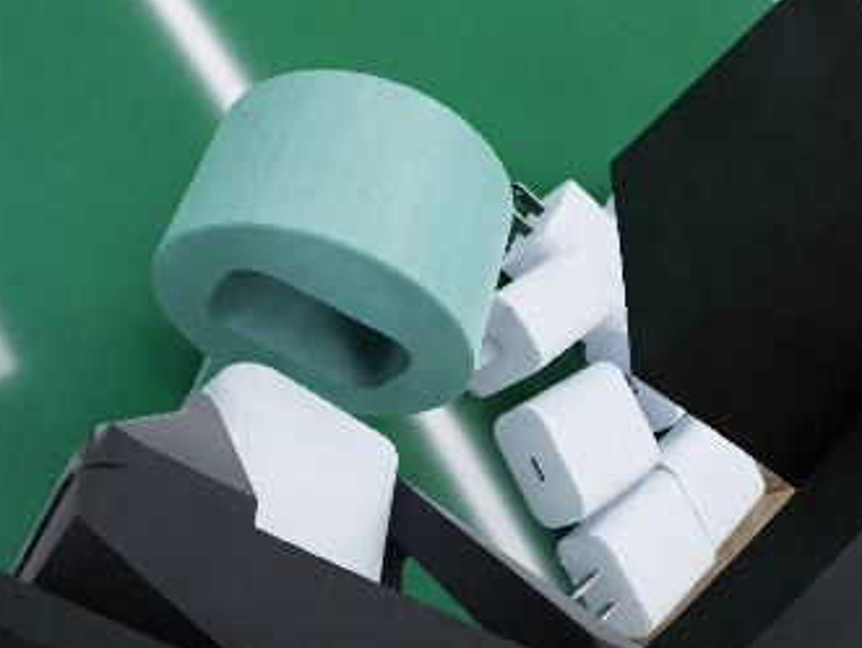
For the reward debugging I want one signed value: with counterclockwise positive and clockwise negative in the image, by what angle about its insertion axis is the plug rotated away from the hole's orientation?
-7°

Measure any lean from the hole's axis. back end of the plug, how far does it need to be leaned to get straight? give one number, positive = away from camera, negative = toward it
+16°

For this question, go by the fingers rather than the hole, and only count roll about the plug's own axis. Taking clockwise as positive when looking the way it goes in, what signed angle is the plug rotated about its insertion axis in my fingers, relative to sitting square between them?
5°

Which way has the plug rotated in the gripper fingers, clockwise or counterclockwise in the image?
Clockwise

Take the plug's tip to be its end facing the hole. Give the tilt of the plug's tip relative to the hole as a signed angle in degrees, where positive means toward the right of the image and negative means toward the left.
-5°

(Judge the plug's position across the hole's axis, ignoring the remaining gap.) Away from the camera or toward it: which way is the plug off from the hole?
away

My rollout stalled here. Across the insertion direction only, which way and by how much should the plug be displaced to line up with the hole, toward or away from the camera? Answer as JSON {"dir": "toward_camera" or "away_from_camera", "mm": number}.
{"dir": "toward_camera", "mm": 1.8}

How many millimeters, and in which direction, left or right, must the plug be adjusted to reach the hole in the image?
4.4 mm, left

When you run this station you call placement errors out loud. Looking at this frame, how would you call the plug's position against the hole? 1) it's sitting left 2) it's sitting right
2
